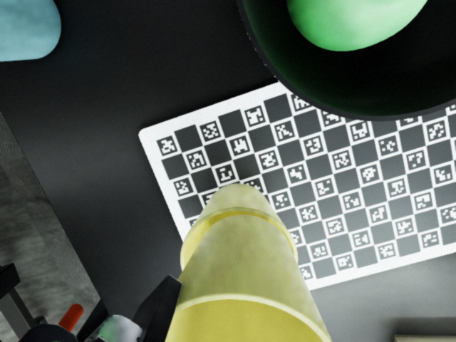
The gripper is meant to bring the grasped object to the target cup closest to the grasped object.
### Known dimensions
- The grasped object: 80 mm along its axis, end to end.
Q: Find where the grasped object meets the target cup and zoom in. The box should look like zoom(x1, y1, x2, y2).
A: zoom(150, 122, 370, 342)
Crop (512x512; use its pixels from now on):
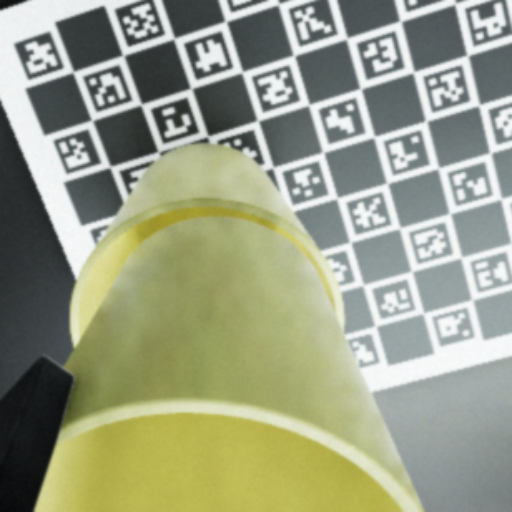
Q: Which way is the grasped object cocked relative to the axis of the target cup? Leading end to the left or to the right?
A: Right
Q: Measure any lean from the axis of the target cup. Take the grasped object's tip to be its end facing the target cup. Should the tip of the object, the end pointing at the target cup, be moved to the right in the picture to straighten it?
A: No
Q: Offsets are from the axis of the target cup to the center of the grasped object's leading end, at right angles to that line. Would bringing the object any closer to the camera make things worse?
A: Yes
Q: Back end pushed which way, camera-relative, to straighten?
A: Toward the camera.
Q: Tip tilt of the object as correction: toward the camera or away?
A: As correction, the tip should be tilted 2.9° away from the camera.
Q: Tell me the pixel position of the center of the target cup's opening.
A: (206, 325)
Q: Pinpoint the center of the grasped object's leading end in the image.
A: (218, 308)
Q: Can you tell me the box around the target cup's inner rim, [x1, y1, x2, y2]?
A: [78, 207, 334, 432]
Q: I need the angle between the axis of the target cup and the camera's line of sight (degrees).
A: 32.7
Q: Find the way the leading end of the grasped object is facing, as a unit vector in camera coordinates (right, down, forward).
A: [0.08, -0.32, 0.94]
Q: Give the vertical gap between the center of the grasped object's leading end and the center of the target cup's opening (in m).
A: 0.0048
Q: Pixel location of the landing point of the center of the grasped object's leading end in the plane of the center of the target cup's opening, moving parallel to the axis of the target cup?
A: (218, 299)
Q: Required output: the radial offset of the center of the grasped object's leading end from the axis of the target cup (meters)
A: 0.0093
